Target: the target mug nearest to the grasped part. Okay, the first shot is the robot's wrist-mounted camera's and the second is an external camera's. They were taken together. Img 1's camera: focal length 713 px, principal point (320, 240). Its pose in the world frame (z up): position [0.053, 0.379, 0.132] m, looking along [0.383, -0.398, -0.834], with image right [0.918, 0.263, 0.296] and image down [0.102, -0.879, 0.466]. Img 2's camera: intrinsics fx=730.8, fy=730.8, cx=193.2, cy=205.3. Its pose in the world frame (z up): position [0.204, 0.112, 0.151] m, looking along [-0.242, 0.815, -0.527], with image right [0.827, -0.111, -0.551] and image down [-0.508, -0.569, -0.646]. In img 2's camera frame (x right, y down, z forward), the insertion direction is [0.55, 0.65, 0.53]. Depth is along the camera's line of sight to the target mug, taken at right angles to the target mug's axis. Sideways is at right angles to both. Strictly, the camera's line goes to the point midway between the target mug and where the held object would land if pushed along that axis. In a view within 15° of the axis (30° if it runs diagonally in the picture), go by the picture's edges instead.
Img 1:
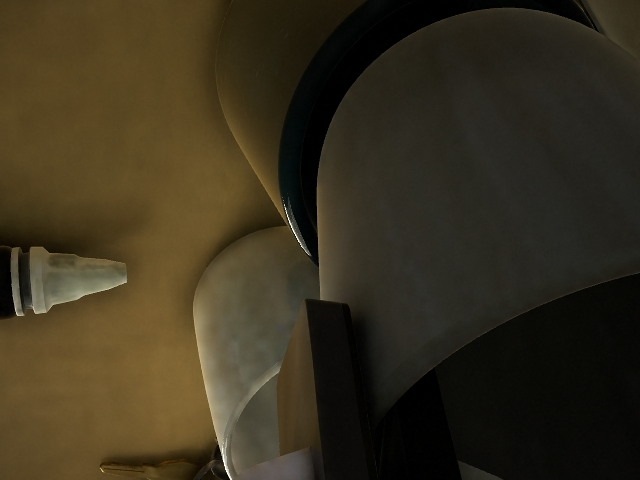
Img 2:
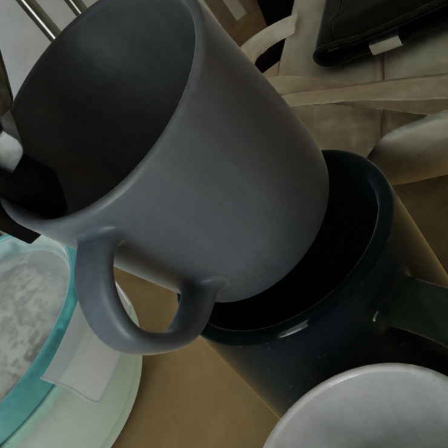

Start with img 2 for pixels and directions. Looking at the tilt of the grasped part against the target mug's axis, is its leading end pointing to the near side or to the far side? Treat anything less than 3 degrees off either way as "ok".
Far side
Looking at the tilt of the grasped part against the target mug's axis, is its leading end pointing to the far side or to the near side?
Far side
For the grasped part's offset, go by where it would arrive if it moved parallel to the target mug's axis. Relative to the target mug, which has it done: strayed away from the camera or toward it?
away
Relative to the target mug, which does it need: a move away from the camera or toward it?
toward
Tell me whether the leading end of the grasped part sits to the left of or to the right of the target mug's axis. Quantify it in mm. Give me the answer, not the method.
Left, 3.2 mm
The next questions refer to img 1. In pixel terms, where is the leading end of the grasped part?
(475, 157)
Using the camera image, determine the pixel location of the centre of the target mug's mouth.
(456, 154)
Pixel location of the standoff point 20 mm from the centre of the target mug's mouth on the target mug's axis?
(494, 185)
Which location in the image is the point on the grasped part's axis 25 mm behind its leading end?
(506, 222)
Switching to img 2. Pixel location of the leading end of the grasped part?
(243, 211)
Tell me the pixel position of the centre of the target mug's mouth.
(274, 236)
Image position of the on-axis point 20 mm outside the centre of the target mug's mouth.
(248, 203)
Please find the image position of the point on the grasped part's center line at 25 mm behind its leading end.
(204, 182)
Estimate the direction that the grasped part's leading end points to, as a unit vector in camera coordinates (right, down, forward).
[0.62, 0.42, 0.67]
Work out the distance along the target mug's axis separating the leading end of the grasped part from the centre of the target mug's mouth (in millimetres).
14.9 mm
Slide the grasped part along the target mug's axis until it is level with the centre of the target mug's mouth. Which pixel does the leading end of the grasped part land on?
(263, 235)
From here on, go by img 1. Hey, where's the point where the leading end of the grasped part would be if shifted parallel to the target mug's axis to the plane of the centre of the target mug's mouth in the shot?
(448, 136)
